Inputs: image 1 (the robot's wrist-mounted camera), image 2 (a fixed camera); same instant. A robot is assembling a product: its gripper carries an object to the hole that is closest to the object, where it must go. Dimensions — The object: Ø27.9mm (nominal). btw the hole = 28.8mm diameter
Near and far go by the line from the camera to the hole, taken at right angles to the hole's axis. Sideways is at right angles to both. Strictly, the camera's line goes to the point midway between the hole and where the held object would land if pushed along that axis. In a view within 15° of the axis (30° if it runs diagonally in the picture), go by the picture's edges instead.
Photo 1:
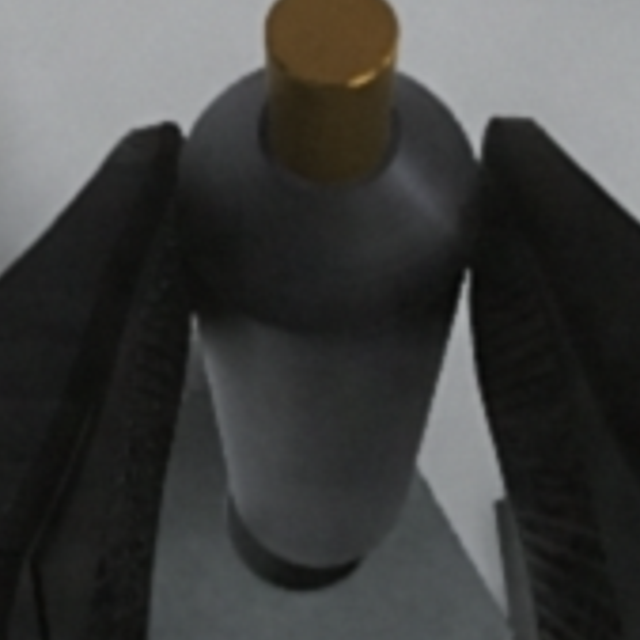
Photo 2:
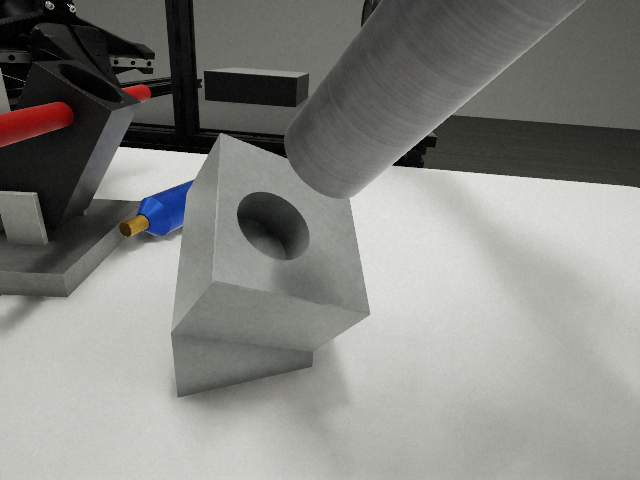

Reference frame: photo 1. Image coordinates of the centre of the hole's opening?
(303, 503)
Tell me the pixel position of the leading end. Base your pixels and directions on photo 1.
(320, 472)
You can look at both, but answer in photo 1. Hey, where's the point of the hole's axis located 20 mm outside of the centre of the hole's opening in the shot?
(307, 494)
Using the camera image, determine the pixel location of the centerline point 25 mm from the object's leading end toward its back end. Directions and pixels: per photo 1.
(321, 425)
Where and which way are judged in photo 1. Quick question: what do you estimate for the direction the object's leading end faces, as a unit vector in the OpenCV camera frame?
[-0.02, 0.58, 0.82]
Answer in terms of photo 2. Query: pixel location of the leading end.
(324, 159)
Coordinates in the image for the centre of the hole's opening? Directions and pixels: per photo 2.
(275, 224)
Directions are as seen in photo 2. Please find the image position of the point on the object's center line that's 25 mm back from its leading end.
(377, 103)
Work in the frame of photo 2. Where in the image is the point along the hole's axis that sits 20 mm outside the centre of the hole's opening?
(304, 190)
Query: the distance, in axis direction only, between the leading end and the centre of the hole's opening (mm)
35
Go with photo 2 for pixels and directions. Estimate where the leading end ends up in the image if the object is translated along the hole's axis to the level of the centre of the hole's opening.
(269, 225)
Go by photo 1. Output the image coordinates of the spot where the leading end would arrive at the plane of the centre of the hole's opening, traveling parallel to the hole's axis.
(312, 491)
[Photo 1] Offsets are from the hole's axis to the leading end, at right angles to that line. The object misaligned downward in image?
No
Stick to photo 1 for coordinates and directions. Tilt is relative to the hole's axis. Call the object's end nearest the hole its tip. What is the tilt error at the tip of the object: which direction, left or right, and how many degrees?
Right, 2°
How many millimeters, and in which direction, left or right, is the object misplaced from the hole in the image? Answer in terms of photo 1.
2 mm, right
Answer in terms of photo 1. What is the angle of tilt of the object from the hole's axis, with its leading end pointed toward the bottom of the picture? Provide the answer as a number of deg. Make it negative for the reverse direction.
9
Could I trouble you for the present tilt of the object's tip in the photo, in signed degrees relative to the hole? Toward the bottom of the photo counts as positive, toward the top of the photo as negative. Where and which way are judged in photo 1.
+9°
